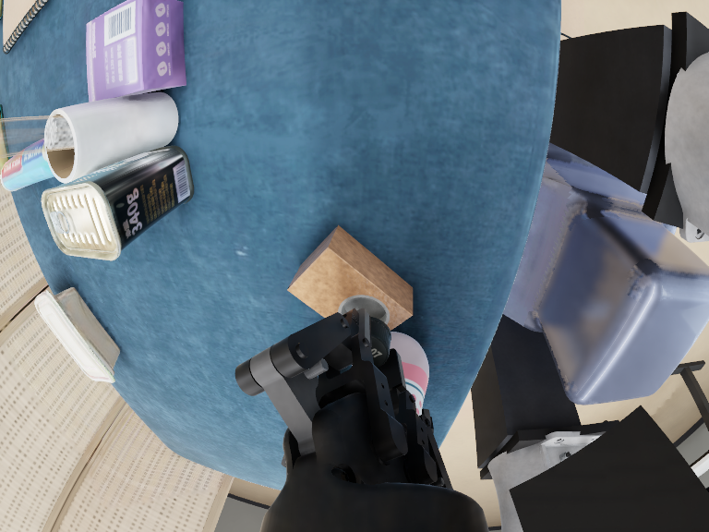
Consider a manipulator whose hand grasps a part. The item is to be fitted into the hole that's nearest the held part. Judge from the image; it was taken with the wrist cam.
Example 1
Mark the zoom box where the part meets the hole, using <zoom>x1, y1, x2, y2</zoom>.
<zoom>320, 280, 420, 380</zoom>
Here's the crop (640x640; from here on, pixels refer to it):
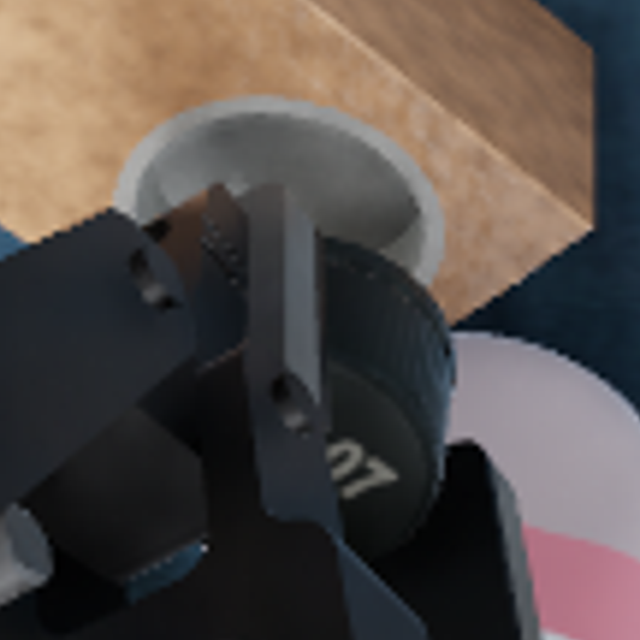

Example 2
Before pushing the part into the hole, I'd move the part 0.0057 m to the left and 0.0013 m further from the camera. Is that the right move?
No. Tilt the part's rear end 9° further from the camera, pivoting on its leading end. Then make that move, and push it straight in.
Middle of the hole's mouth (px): (277, 228)
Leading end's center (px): (308, 356)
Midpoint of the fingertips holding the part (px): (314, 413)
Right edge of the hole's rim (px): (422, 253)
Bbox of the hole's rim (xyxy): [133, 113, 424, 332]
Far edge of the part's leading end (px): (286, 466)
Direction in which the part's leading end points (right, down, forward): [0.15, -0.41, 0.90]
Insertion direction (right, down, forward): [0.15, -0.54, 0.83]
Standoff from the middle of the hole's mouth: 0.0202 m
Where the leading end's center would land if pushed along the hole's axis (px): (329, 228)
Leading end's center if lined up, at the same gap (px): (252, 355)
